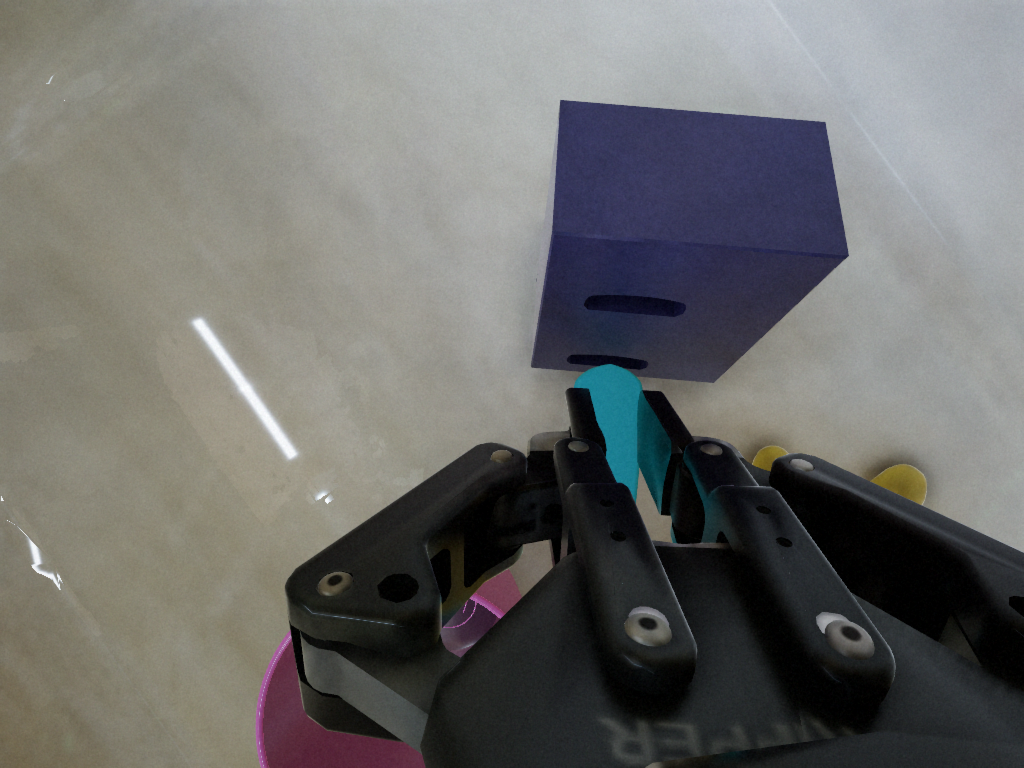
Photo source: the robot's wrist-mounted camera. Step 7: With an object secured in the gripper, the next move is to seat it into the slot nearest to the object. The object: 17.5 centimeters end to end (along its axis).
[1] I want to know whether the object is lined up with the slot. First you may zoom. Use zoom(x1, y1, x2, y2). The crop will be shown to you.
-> zoom(520, 280, 710, 470)
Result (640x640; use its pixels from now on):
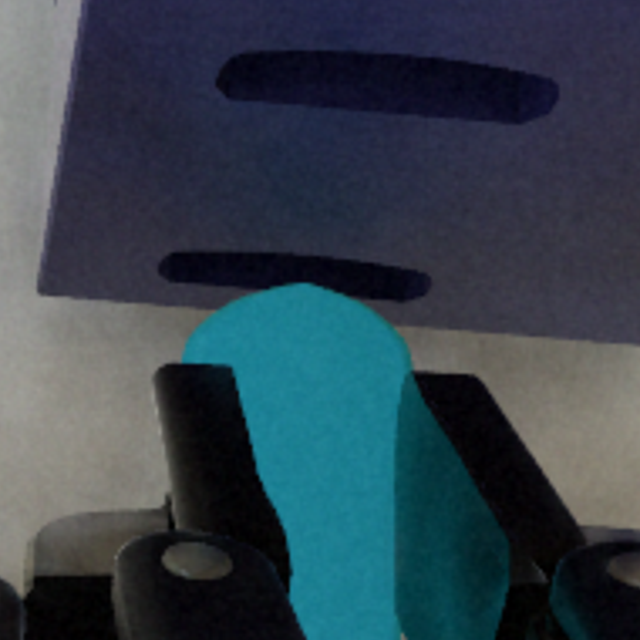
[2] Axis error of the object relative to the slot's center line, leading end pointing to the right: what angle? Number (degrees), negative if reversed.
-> 0
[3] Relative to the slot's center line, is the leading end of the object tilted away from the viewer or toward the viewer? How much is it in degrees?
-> 13° toward
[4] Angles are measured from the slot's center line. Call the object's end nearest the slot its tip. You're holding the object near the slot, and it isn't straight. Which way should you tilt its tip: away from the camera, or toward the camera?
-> away
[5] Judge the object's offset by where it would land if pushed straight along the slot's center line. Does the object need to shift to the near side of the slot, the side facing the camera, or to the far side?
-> far
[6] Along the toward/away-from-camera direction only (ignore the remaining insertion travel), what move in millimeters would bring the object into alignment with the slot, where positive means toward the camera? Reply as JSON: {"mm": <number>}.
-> {"mm": -4}
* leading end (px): (298, 287)
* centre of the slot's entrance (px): (295, 274)
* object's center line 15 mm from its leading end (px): (297, 442)
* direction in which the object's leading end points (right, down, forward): [0.04, -0.99, 0.15]
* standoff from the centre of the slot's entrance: 3 mm
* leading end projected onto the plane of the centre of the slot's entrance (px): (299, 258)
